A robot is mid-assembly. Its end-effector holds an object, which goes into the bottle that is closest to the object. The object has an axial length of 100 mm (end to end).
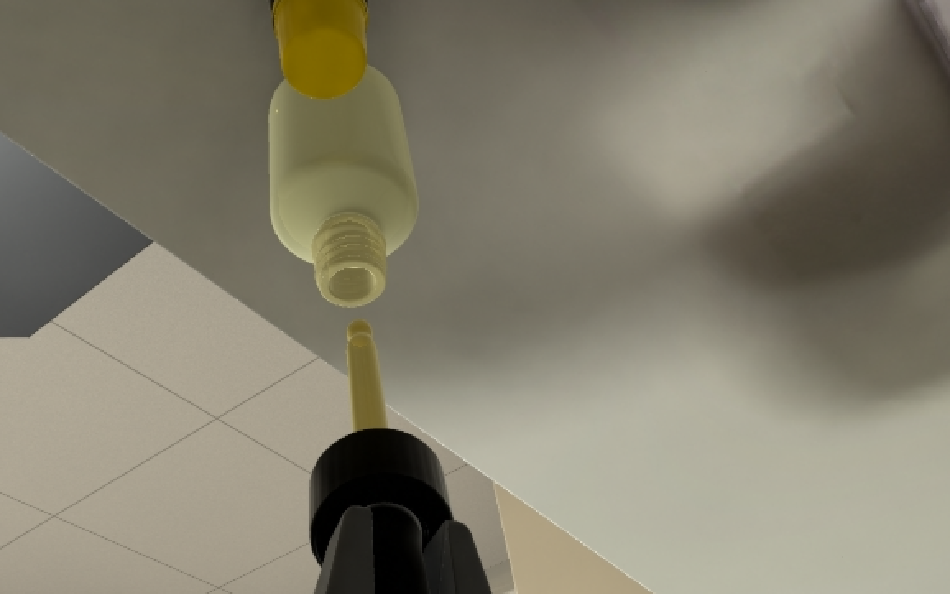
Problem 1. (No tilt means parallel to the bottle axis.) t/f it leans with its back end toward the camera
true
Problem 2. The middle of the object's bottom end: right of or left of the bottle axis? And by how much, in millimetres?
Right, 1 mm
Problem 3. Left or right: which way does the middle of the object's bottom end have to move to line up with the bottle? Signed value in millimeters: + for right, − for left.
-1
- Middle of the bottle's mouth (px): (352, 284)
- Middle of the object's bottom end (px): (359, 327)
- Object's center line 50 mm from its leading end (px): (372, 447)
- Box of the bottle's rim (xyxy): [329, 268, 375, 300]
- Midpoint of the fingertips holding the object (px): (398, 528)
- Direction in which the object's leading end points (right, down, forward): [-0.06, -0.36, 0.93]
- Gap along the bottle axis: 14 mm
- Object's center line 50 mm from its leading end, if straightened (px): (378, 519)
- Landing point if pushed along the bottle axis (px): (354, 285)
